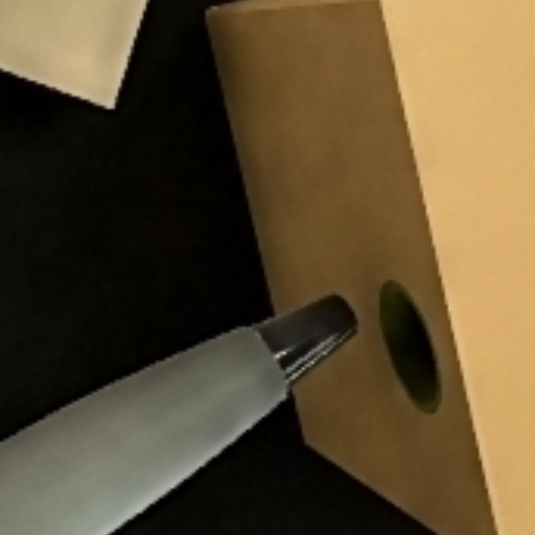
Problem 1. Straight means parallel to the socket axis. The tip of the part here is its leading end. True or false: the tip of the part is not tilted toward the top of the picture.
False
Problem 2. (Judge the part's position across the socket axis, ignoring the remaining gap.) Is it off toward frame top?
Yes
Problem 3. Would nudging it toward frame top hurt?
Yes
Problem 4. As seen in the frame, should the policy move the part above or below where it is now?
Below
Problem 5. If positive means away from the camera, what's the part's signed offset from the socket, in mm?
+4.6 mm
